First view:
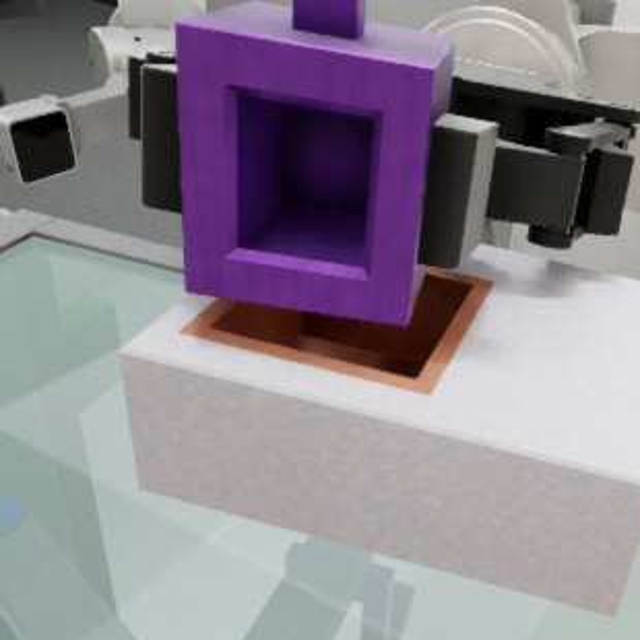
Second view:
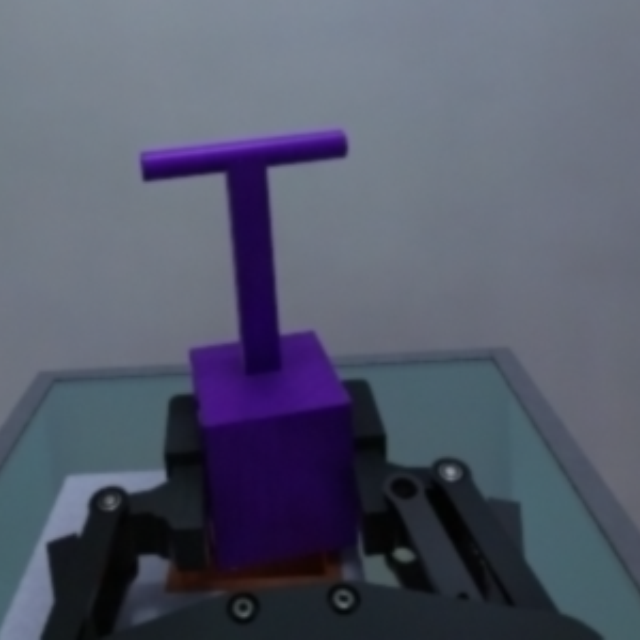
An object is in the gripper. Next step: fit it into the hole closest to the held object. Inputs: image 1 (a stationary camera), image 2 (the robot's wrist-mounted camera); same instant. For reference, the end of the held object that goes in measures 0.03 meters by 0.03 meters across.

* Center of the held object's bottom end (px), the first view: (322, 271)
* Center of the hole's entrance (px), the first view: (352, 304)
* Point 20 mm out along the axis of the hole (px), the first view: (357, 180)
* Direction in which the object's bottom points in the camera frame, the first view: [-0.17, 0.86, 0.49]
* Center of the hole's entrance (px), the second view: (254, 528)
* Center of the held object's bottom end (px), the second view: (274, 507)
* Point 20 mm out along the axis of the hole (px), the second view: (247, 446)
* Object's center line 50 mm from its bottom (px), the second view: (258, 305)
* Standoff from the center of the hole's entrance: 5 mm
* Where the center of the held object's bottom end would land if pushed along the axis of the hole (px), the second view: (276, 526)
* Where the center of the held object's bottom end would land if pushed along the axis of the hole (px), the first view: (321, 298)
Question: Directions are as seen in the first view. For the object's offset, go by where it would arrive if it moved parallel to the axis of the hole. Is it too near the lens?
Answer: No
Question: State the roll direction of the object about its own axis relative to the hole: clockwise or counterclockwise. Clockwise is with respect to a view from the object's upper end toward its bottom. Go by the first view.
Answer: Counterclockwise
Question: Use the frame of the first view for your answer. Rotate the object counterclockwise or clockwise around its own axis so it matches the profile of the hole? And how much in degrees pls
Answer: Clockwise, 10.3 degrees
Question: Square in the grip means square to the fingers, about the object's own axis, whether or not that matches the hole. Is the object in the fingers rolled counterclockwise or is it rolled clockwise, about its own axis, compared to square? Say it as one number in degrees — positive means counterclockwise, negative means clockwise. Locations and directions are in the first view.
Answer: +6.7
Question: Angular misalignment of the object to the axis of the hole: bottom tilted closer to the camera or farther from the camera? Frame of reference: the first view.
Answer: Closer
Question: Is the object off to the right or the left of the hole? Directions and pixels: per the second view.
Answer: It's off to the right.
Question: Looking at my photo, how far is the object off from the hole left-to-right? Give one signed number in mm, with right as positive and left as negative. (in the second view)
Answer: +5 mm
